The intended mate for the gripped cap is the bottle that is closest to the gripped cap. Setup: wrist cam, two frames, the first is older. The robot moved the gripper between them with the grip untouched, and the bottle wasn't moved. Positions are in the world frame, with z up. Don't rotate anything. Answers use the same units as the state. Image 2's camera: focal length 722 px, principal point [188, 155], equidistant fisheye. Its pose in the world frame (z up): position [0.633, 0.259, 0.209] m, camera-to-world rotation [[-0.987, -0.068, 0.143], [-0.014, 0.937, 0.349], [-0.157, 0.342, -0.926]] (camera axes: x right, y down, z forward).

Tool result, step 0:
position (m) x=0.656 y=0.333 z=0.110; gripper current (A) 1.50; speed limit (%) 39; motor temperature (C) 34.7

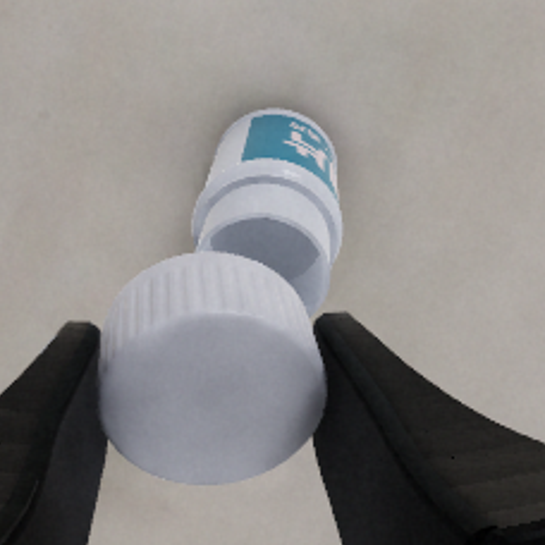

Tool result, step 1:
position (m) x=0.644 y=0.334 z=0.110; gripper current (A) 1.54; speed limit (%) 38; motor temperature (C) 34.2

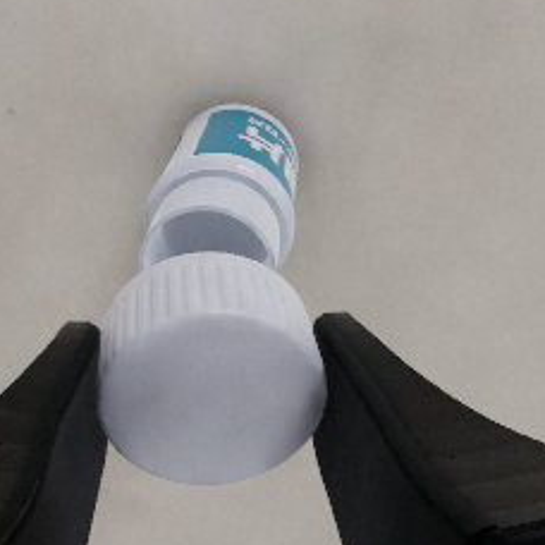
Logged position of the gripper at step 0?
x=0.656 y=0.333 z=0.110
